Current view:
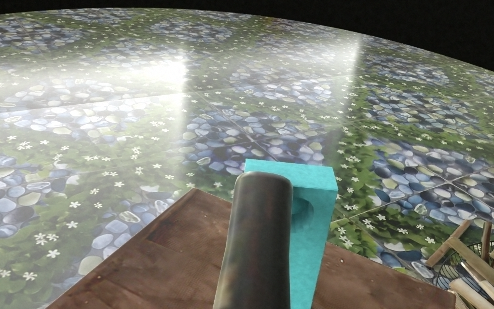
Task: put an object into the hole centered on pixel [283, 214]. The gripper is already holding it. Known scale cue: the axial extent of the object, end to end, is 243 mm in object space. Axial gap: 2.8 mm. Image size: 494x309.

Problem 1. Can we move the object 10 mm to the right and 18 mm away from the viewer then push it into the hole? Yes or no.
No. Tilt the object's rear end 3° to the right and 3° away from the viewer, pivoting on its leading end. Then make that move, and guide it straight in.
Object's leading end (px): [263, 189]
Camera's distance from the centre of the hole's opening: 23.2 cm
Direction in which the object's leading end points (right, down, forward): [0.08, -0.43, 0.90]
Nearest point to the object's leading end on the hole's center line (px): [283, 217]
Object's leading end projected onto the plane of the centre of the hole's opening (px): [263, 186]
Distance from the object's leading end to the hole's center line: 20 mm
